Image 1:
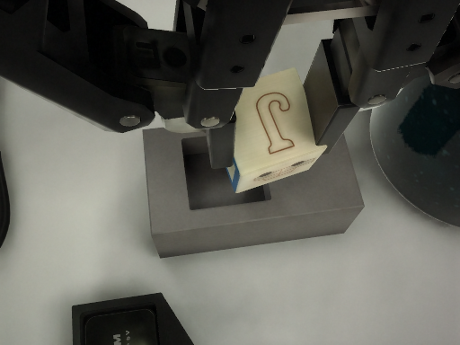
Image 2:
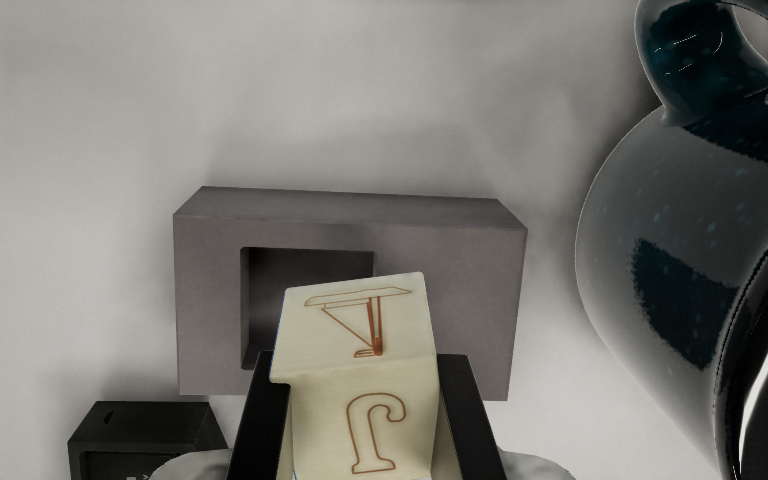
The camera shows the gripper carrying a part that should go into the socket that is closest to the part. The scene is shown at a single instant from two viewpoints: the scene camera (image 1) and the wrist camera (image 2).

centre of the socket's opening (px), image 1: (225,168)
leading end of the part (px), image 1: (259,145)
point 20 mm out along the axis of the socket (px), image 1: (226,144)
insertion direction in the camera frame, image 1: [-0.03, 0.43, 0.90]
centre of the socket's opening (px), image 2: (307,312)
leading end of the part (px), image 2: (362,333)
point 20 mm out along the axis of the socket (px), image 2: (303,347)
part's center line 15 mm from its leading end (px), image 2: (363,377)
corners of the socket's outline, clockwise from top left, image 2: (240,246), (377,251), (370,373), (240,370)
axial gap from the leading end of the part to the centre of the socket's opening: 14 mm
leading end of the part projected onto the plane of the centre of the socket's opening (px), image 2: (361,310)
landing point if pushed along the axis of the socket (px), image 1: (256,162)
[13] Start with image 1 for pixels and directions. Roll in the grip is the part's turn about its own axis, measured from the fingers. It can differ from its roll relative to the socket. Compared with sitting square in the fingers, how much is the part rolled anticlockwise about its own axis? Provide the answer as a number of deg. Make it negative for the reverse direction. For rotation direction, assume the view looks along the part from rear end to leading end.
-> +10
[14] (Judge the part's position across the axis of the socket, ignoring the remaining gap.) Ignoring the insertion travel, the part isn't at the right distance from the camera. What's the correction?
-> Bring it closer to the camera.
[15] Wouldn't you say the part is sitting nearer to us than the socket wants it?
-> No
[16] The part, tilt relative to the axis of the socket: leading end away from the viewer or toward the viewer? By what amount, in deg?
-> 12 degrees away
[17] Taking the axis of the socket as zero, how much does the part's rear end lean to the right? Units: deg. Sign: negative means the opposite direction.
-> +2
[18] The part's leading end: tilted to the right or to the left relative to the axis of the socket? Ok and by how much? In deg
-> 2 degrees left
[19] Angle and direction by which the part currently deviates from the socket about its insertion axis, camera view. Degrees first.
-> 11° counterclockwise
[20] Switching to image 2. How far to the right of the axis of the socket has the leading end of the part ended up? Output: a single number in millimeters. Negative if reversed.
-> +13
